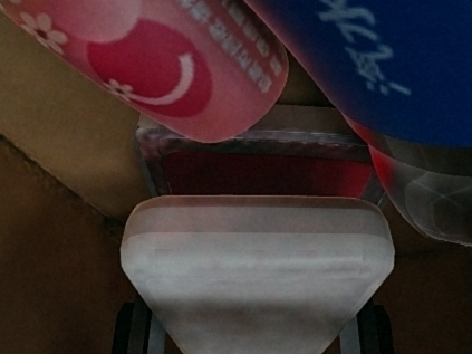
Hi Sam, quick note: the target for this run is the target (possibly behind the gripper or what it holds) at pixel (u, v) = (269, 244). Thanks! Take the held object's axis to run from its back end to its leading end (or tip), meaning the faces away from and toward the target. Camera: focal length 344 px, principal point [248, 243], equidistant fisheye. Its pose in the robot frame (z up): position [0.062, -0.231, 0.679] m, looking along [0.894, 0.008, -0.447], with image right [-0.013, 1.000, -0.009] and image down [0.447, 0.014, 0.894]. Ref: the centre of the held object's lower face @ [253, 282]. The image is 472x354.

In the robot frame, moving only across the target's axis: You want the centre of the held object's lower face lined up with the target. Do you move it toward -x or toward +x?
+x
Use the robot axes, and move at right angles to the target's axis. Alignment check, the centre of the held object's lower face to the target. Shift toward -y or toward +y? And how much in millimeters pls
+y, 6.9 mm
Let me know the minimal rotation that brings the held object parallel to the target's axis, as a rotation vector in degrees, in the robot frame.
[0, 5, 0]
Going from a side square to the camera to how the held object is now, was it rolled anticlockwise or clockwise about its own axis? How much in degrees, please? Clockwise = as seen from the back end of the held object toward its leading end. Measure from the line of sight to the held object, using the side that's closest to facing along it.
Clockwise, 1°
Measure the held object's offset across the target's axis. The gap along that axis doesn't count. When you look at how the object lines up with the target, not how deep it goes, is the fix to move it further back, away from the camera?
Yes
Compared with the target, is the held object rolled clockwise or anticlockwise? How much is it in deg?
0°
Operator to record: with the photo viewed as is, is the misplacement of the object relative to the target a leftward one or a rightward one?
Leftward
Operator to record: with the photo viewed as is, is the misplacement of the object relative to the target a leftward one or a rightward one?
Leftward
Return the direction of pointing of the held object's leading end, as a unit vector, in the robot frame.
[0.09, 0.00, -1.00]
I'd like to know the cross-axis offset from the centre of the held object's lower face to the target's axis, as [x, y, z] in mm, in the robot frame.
[11.9, 6.9, 0.0]
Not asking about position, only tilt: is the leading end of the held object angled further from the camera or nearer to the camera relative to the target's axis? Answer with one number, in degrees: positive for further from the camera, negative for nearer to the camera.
5
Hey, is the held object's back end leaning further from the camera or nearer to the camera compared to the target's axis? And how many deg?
Nearer, 5°
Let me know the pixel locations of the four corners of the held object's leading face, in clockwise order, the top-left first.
[135, 190], [380, 194], [310, 325], [190, 324]
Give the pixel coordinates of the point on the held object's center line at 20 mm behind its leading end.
[253, 335]
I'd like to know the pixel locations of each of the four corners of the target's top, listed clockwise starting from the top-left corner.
[128, 138], [426, 148], [331, 292], [190, 290]
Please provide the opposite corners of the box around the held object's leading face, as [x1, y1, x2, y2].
[135, 190, 380, 325]
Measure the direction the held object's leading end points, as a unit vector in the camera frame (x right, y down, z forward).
[0.01, -0.85, 0.52]
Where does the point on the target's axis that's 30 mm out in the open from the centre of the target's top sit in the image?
[270, 313]
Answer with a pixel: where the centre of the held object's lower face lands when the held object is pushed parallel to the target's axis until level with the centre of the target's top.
[253, 230]
